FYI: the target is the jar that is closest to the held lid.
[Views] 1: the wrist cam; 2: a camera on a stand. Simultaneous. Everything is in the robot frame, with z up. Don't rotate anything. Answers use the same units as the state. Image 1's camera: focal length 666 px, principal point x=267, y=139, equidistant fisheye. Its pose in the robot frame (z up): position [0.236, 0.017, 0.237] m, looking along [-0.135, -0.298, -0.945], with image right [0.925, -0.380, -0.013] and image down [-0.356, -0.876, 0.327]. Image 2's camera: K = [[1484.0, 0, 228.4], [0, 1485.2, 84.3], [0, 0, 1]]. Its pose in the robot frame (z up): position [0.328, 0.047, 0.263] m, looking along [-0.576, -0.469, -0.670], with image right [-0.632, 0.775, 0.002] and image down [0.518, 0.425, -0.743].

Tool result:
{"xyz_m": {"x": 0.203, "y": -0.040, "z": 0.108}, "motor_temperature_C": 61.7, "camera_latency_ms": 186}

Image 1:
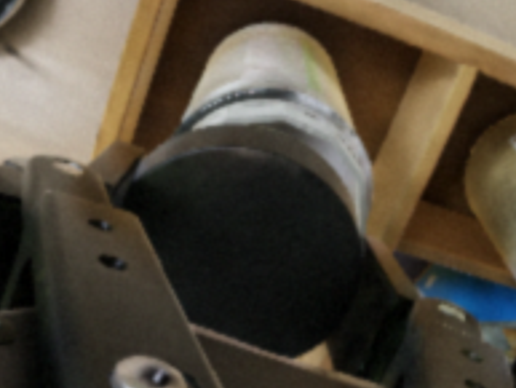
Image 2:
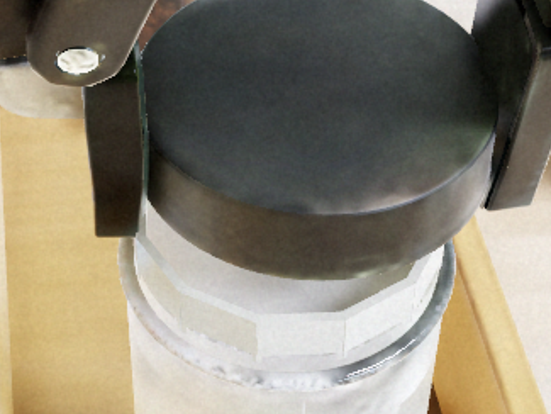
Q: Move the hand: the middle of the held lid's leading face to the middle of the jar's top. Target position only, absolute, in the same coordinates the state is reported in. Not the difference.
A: {"x": 0.209, "y": -0.039, "z": 0.103}
